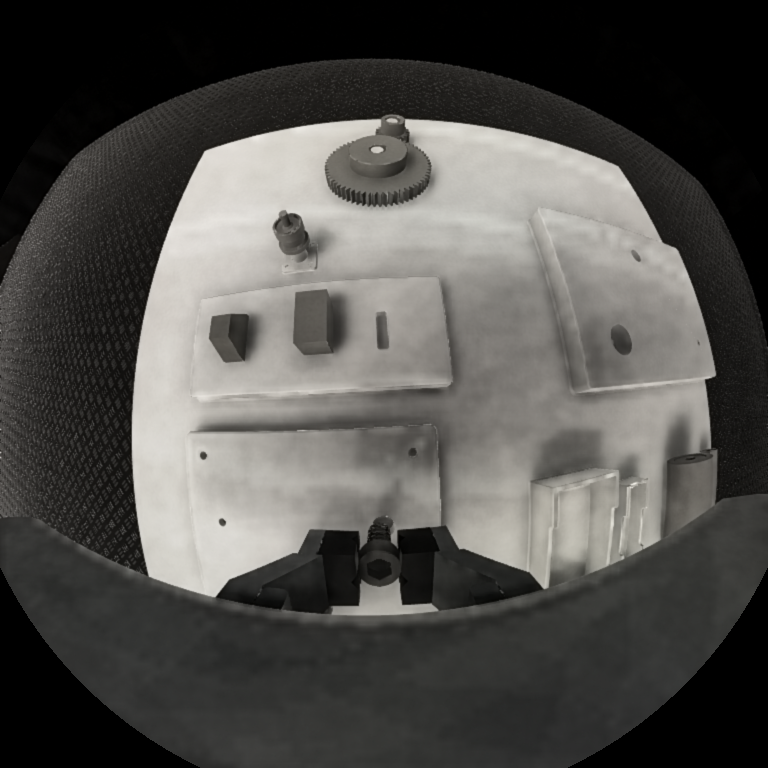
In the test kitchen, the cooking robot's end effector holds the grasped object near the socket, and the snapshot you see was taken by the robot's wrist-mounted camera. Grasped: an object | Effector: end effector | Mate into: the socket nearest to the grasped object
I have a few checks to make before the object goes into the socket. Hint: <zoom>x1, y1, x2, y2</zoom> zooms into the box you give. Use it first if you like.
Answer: <zoom>310, 480, 410, 580</zoom>
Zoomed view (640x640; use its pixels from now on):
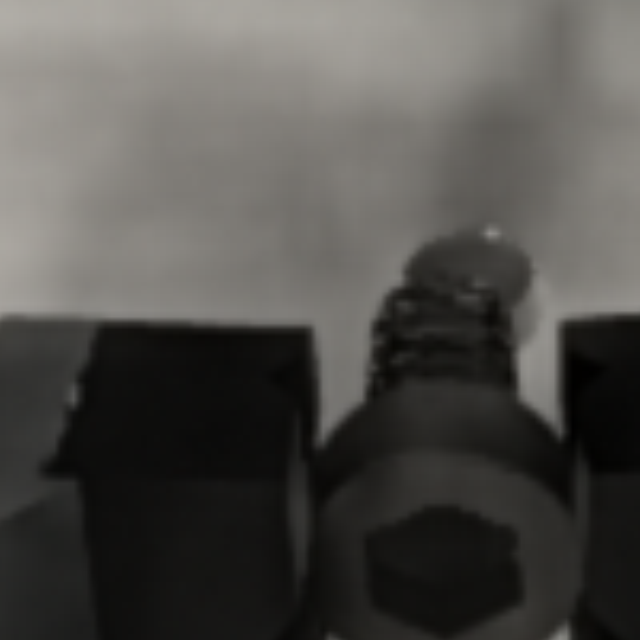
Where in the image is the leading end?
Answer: (442,331)
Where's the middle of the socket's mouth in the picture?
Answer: (470,301)
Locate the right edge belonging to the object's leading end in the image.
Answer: (513,330)
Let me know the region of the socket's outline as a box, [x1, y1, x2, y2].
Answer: [397, 233, 542, 367]
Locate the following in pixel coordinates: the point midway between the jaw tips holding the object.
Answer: (441,432)
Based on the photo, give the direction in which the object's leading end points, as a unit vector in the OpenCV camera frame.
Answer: [-0.02, 0.10, 1.00]
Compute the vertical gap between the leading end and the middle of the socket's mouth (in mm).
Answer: 6.4
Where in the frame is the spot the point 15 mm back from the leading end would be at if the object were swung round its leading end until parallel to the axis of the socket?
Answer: (440,421)
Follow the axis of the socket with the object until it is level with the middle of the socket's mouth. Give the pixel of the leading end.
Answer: (442,299)
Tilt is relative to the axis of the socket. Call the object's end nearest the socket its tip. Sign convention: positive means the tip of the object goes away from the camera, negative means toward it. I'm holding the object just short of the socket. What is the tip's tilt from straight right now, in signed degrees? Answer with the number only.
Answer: -5
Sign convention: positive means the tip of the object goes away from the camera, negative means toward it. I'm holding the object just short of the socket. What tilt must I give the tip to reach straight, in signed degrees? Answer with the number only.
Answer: 5
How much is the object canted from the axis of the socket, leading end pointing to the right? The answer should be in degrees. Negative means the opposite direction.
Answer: 0
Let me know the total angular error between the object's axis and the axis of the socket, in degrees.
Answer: 5
